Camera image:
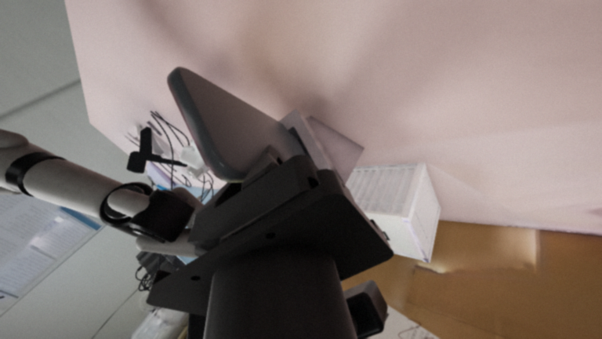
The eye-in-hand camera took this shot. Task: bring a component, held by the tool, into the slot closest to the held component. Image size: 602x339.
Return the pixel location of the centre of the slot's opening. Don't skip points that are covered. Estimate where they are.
(302, 151)
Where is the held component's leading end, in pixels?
(296, 151)
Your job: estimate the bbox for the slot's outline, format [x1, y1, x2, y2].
[286, 125, 320, 180]
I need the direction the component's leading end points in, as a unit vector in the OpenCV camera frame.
[0.32, 0.03, 0.95]
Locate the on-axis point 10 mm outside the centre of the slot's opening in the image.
(299, 149)
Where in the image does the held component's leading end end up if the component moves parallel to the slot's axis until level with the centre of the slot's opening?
(298, 152)
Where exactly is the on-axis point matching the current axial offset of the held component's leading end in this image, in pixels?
(300, 150)
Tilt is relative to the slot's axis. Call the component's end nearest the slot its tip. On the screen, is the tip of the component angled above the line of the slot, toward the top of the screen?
Yes
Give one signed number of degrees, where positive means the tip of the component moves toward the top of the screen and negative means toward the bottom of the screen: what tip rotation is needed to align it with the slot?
-10
